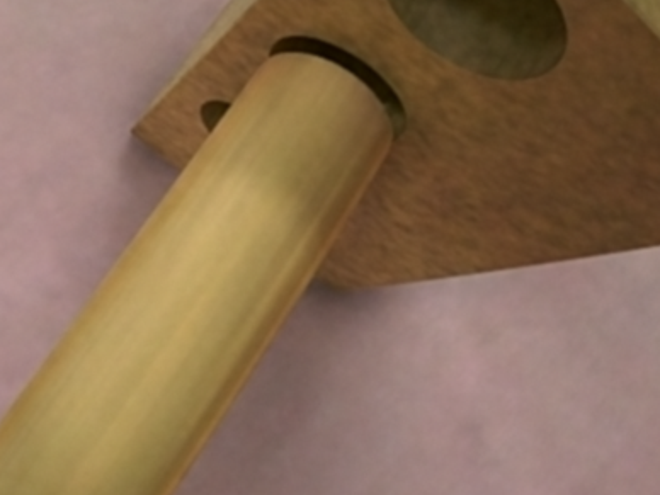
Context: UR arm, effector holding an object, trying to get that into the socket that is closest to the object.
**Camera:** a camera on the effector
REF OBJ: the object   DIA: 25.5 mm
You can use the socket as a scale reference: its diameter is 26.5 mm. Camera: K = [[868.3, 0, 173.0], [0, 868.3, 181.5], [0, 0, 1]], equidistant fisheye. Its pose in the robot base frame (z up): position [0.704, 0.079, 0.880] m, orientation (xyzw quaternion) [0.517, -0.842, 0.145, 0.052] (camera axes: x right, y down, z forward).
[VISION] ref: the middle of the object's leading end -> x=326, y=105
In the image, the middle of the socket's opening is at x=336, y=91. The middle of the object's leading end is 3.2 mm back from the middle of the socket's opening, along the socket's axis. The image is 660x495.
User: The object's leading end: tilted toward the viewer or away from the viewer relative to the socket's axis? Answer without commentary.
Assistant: away

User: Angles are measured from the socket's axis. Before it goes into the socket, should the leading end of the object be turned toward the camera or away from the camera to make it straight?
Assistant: toward

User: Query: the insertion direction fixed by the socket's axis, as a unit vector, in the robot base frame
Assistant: [0.45, -0.89, 0.00]

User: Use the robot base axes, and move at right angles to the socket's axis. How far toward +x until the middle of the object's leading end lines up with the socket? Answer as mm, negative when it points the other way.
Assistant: 0

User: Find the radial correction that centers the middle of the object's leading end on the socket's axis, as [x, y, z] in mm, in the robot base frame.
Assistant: [-0.1, -0.1, 0.0]

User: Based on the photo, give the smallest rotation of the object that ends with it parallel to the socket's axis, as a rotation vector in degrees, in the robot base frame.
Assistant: [-5, -2, 1]

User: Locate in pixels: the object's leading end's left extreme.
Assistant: x=262, y=63

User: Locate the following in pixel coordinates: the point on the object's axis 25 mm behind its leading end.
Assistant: x=250, y=220

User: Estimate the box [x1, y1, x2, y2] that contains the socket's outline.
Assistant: [269, 35, 407, 142]

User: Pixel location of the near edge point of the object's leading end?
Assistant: x=350, y=68

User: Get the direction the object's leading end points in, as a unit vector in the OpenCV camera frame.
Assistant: [0.55, -0.74, 0.38]

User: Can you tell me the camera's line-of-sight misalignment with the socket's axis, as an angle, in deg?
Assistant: 62 deg
